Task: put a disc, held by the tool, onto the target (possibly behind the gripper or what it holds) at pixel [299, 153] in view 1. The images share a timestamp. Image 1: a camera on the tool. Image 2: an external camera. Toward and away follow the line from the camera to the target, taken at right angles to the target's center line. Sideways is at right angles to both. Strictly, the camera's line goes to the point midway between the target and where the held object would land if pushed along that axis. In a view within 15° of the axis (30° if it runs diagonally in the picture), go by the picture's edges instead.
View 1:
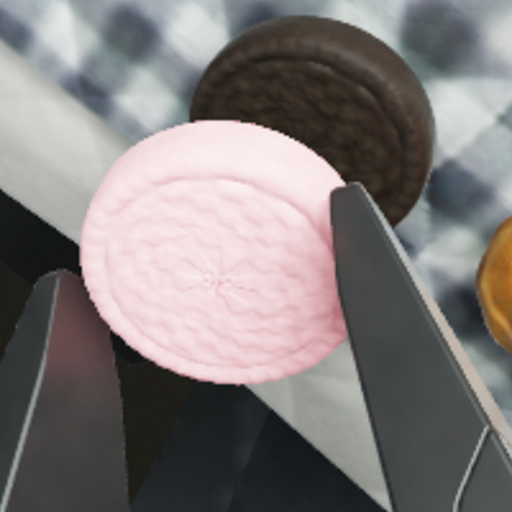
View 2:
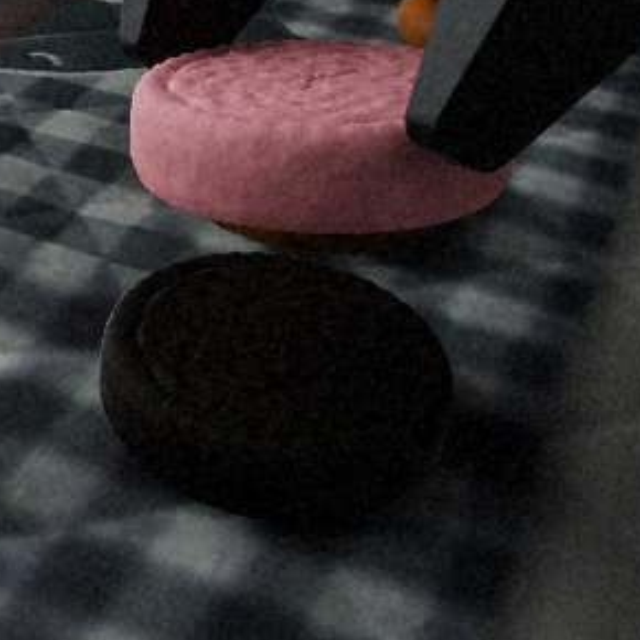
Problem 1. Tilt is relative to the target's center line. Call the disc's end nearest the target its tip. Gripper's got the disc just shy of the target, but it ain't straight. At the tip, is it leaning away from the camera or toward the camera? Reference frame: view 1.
Away

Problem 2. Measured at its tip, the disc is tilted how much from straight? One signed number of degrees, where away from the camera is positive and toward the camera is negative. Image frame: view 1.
+7.0°

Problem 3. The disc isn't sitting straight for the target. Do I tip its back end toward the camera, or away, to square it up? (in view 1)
Away

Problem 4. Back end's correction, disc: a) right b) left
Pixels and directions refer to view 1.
b

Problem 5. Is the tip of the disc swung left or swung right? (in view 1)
It's swung left.

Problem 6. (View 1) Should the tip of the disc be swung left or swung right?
It should be swung right.

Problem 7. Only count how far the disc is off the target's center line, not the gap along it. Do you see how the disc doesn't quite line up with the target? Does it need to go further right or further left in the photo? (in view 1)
It needs to go further right.

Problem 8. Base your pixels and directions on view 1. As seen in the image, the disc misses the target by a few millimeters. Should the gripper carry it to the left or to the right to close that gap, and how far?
To the right, 2.9 mm
